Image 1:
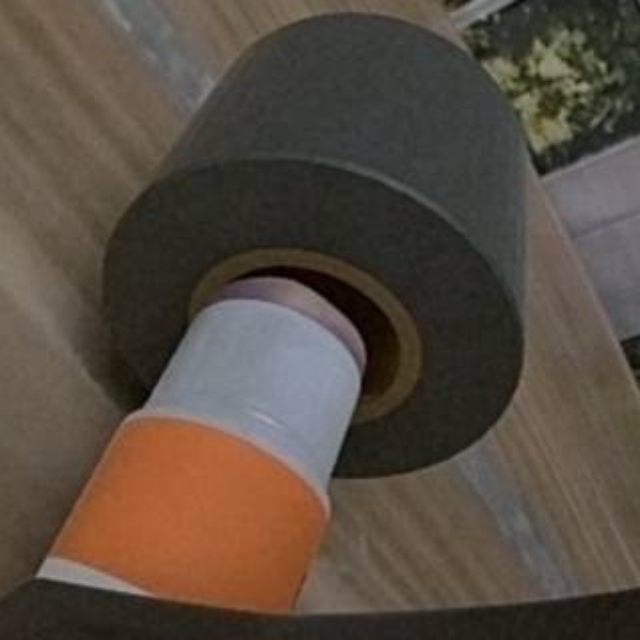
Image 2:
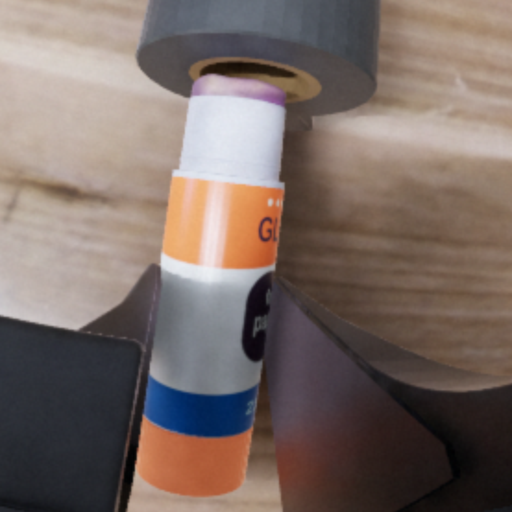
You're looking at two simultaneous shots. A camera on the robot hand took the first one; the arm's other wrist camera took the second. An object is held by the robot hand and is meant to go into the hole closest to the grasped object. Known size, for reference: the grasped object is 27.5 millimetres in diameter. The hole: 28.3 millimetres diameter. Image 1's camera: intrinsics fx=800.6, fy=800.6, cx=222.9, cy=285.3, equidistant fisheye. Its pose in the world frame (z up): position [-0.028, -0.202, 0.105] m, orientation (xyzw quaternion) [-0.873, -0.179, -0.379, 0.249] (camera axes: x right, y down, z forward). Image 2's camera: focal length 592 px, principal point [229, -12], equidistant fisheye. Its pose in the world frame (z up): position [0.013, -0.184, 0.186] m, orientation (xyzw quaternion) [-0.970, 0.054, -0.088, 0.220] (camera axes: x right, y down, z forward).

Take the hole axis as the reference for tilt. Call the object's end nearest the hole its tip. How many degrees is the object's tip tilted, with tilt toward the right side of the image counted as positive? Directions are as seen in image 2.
-2°
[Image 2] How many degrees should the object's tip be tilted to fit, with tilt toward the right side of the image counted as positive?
2°
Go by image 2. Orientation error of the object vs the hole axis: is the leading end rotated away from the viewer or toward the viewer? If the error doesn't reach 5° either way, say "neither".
Toward
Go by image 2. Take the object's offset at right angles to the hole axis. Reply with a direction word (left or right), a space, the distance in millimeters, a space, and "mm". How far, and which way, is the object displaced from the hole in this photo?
left 3.7 mm
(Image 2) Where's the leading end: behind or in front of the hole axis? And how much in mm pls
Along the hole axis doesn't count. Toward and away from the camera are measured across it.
In front, 0.8 mm
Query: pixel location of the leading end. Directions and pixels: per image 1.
[287, 331]
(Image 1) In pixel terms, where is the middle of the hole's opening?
[301, 345]
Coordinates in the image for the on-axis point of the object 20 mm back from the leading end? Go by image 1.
[234, 449]
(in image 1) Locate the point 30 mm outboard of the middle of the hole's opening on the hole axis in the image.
[238, 520]
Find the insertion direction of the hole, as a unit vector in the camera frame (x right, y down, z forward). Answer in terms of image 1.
[0.31, -0.63, 0.71]
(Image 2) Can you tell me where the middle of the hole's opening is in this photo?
[254, 82]
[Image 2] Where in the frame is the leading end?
[239, 82]
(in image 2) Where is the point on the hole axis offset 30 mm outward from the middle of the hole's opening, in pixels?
[237, 198]
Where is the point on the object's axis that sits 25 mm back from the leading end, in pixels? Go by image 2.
[227, 180]
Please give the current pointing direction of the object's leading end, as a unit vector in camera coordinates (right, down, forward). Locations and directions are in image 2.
[0.12, -0.93, 0.34]
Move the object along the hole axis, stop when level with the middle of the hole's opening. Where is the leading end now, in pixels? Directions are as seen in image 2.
[240, 79]
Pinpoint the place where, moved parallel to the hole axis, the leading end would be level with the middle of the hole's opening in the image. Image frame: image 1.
[289, 326]
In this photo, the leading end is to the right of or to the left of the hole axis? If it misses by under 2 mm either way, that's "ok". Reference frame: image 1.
Left
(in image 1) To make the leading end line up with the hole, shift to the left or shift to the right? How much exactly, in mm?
Right, 2.6 mm
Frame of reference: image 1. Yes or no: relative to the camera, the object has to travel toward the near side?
No
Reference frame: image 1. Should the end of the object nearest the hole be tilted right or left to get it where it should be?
left
